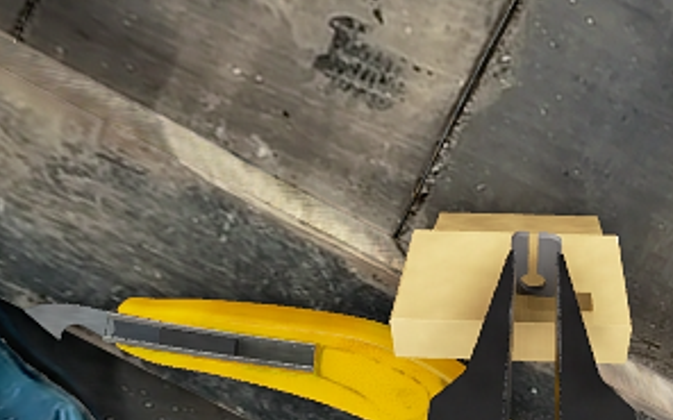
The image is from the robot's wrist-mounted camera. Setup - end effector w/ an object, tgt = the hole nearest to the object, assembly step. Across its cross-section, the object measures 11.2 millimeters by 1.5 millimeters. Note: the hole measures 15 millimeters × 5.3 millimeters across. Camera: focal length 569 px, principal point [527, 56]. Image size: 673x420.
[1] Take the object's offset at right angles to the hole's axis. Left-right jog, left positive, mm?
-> -5.6 mm
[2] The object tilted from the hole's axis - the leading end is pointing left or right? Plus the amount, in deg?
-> Right, 1°
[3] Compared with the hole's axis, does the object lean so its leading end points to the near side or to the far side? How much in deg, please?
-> 0°
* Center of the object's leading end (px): [535, 294]
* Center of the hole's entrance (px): [559, 301]
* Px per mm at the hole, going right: 4.3
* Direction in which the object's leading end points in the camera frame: [0.00, 0.88, 0.48]
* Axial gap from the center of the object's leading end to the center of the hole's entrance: 1.2 mm
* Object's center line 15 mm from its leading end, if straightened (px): [537, 247]
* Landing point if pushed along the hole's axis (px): [535, 297]
